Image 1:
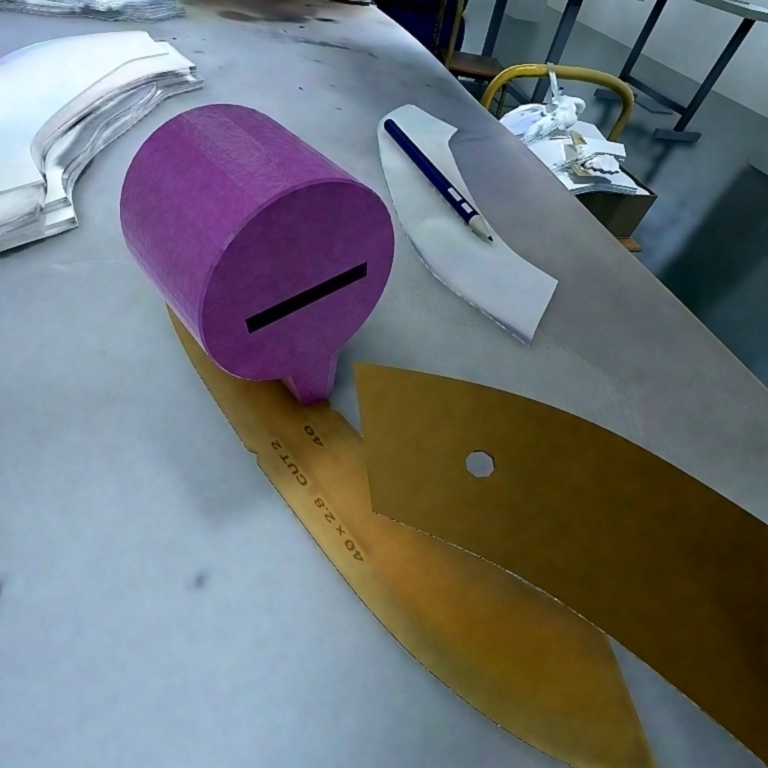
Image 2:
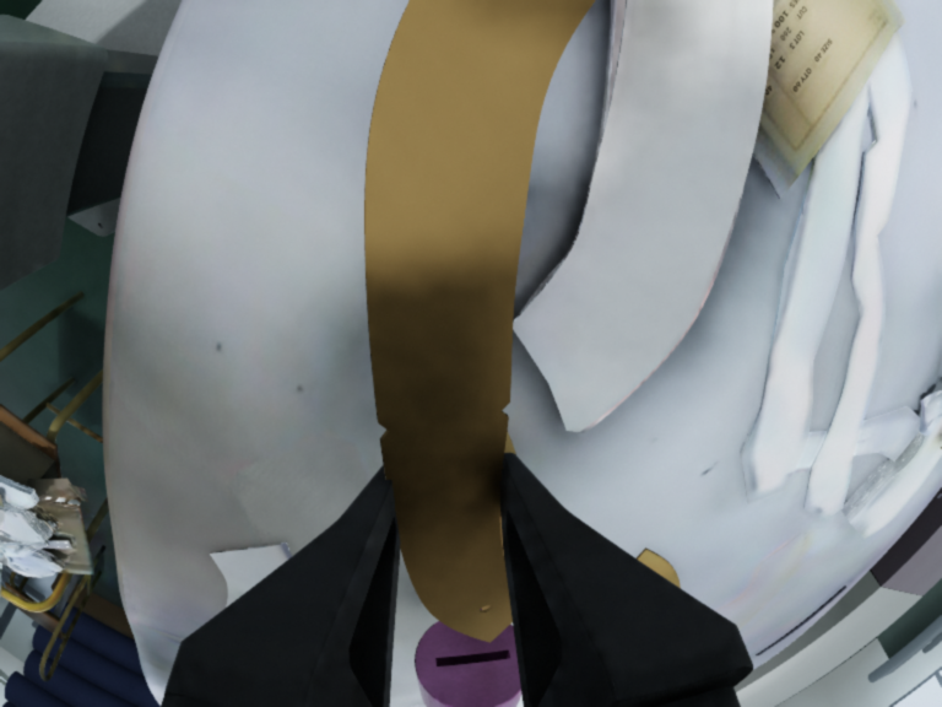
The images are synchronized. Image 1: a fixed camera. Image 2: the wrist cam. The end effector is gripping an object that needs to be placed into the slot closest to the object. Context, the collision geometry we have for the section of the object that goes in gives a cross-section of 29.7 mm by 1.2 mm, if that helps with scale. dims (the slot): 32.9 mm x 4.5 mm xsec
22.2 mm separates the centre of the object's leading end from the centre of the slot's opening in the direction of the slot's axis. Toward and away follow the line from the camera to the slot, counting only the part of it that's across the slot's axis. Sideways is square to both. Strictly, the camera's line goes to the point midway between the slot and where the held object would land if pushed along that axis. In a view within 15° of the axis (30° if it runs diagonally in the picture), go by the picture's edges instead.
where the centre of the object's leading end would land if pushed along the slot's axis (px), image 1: (289, 298)
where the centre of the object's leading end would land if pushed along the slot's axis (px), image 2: (486, 661)

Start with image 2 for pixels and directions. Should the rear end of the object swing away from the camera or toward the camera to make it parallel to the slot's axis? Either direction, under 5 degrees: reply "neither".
neither
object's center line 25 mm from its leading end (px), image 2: (492, 612)
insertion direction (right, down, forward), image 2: [-0.03, 0.88, 0.47]
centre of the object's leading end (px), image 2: (489, 641)
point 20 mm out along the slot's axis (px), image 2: (474, 641)
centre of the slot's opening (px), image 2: (473, 658)

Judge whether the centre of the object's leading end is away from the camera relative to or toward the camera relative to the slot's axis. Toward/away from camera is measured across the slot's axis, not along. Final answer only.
toward

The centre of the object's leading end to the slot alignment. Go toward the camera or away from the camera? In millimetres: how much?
away, 0.7 mm
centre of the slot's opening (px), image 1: (311, 295)
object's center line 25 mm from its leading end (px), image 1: (444, 452)
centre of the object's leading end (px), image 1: (353, 362)

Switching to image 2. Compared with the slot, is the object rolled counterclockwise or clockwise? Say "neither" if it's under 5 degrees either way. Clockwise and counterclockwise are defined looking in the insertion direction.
counterclockwise

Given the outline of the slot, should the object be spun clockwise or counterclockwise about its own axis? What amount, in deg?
clockwise, 11 degrees

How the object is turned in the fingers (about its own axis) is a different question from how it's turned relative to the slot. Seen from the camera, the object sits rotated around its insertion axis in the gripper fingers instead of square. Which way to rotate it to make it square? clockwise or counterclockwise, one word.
clockwise

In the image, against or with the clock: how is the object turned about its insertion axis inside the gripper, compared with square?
against the clock

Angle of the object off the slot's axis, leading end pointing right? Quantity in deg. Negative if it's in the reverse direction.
1
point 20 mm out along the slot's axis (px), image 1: (367, 349)

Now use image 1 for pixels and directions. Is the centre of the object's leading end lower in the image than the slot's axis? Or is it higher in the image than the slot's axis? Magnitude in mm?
lower, 3.9 mm
